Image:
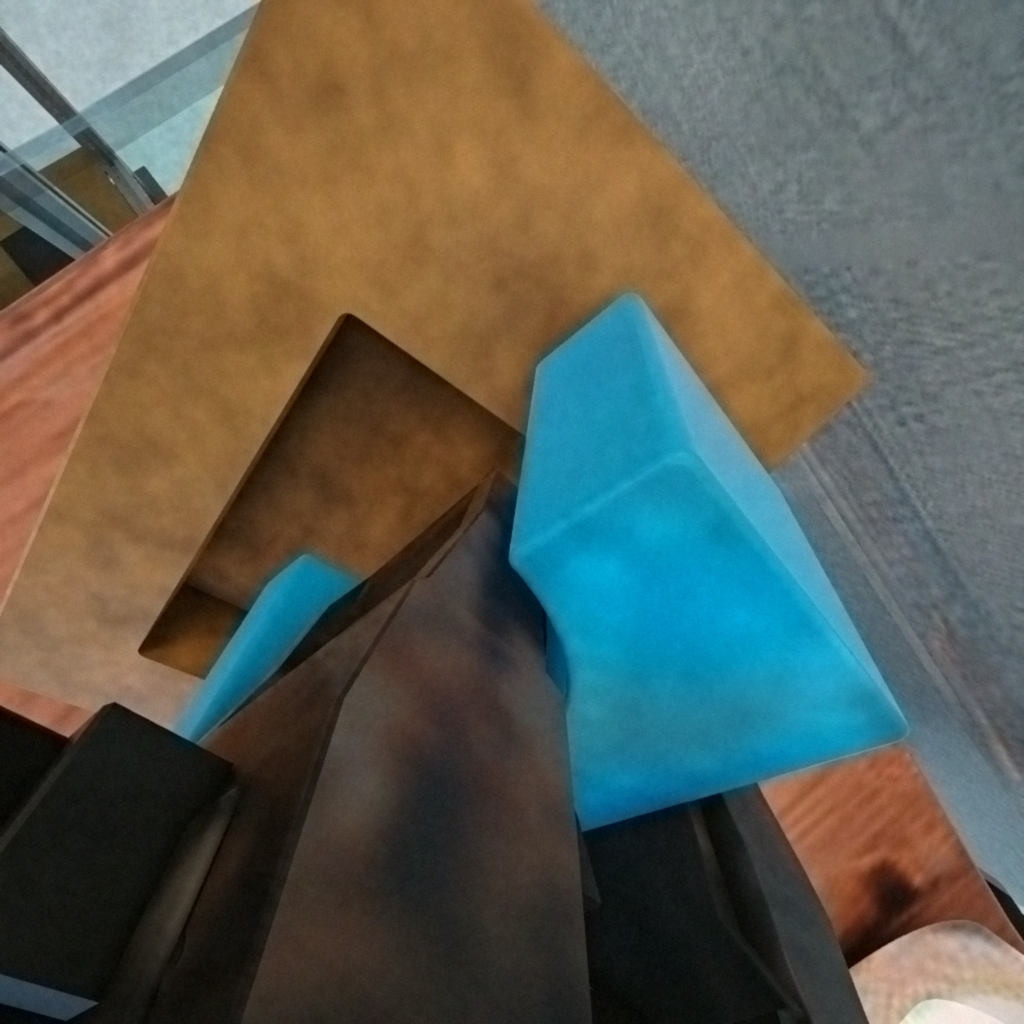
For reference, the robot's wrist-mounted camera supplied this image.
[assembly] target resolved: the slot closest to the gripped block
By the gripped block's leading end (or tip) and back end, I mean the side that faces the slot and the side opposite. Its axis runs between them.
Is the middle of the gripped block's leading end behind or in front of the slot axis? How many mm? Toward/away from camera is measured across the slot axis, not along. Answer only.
in front, 12.1 mm

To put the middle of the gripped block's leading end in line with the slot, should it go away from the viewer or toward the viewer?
away

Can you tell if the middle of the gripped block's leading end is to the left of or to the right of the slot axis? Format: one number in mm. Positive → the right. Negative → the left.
+21.1

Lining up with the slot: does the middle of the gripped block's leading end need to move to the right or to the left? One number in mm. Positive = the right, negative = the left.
-21.1

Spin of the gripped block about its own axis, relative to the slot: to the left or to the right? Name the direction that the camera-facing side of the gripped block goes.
right

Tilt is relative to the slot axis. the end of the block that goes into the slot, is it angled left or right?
right

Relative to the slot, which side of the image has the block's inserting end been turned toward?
Right

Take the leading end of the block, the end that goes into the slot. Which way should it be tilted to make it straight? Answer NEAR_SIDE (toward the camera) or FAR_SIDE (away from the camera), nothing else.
FAR_SIDE

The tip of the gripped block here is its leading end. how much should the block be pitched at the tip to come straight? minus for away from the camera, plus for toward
-7°
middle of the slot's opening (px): (330, 562)
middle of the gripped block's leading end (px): (493, 545)
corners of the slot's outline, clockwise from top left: (344, 308), (555, 457), (321, 724), (135, 653)
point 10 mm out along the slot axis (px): (314, 609)
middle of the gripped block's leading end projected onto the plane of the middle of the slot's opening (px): (490, 511)
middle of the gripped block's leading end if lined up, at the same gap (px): (317, 601)
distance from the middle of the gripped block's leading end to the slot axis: 24.3 mm
